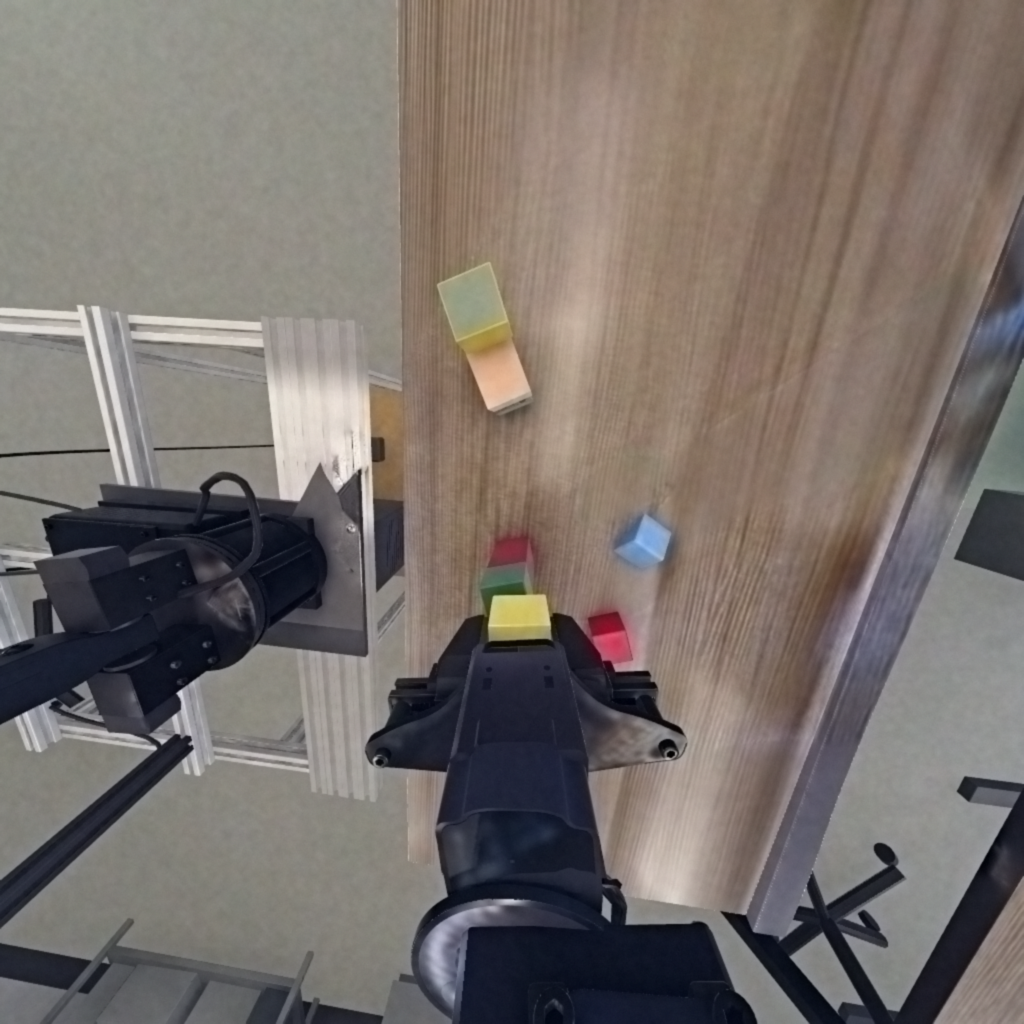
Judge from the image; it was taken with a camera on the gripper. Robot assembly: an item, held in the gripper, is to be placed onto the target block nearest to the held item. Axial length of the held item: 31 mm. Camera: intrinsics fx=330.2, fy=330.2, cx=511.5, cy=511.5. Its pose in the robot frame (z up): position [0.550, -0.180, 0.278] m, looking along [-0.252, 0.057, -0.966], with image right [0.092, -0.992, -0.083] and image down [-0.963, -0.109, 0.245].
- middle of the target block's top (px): (505, 604)
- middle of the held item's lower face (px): (519, 618)
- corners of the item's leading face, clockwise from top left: (492, 595), (545, 593), (546, 641), (495, 642)
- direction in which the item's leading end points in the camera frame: [0.02, -0.21, 0.98]
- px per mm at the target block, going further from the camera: 1.4
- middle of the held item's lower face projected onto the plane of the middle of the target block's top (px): (522, 597)
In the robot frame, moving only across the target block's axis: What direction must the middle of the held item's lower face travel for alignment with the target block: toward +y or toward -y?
+y
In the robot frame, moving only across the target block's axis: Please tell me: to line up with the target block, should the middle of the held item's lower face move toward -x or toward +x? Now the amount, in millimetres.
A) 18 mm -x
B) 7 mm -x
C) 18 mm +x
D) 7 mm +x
B
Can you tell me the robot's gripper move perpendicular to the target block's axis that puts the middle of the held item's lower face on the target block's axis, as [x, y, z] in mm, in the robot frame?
[-6.5, 9.7, 0.0]
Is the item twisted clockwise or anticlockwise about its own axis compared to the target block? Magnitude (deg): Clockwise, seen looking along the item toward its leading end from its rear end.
11° clockwise
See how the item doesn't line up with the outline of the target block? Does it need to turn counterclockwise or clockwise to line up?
counterclockwise
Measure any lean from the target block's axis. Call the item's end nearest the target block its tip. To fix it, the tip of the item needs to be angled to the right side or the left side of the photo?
It needs to be angled to the right side.
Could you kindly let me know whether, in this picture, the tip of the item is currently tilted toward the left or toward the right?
The tip is tilted toward the left.
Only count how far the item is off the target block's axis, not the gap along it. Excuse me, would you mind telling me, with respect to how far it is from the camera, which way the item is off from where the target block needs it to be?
Too near the camera
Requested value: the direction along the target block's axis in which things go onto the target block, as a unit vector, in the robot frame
[0.00, 0.00, -1.00]
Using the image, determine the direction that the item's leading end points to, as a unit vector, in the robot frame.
[-0.04, 0.06, -1.00]
